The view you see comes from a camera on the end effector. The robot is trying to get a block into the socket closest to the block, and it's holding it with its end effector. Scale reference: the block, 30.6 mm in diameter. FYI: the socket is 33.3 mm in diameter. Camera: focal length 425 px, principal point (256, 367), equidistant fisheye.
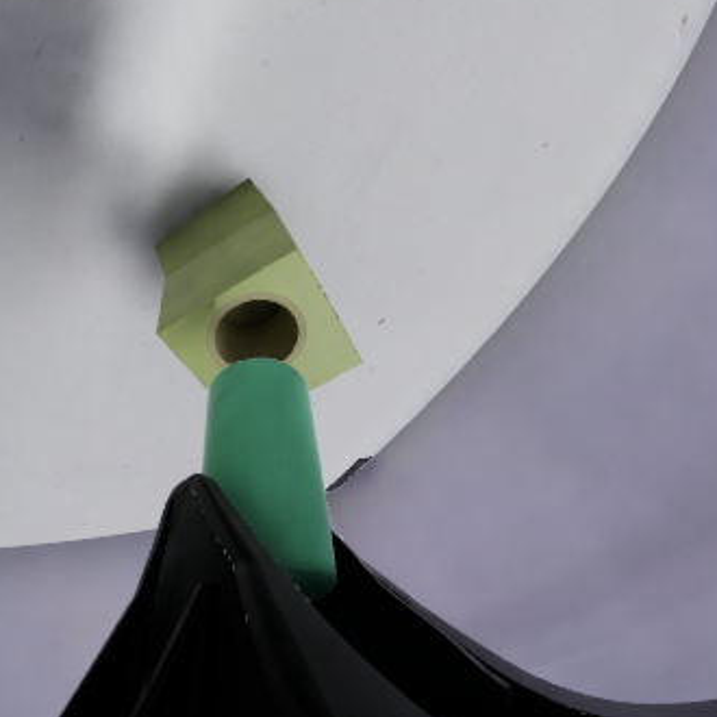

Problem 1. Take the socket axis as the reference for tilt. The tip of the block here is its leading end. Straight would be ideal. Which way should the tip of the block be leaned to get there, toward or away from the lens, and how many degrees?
Away from the lens, 2°
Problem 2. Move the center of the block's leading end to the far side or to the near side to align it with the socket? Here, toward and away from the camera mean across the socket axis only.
far side
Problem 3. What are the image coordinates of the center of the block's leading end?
(258, 394)
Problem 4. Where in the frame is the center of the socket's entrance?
(256, 337)
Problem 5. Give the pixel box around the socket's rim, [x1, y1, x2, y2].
[214, 299, 298, 370]
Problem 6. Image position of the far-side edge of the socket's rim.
(263, 370)
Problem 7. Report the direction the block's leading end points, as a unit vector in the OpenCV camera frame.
[-0.02, -0.64, 0.77]
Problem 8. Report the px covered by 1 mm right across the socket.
2.6
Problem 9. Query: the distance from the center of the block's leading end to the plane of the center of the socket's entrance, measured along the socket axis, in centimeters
4.06 cm
